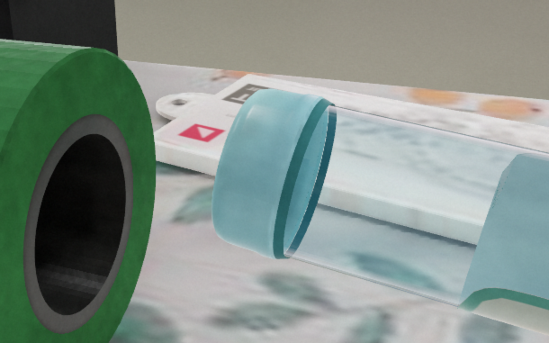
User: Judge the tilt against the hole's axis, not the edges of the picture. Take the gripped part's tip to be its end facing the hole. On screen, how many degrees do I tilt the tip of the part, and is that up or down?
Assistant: 5.4°, down

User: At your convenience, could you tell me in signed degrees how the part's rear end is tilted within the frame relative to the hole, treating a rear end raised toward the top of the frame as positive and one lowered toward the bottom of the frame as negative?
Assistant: -5.4°

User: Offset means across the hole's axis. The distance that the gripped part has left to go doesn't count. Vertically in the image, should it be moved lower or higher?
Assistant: Lower

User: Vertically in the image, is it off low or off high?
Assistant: High

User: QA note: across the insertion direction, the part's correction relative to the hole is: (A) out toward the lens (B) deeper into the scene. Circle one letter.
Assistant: A

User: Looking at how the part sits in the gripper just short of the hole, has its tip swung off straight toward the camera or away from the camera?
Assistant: Its tip has swung 3.9° toward the camera.

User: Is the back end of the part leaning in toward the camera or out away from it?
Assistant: away

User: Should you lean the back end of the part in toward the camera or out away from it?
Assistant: toward
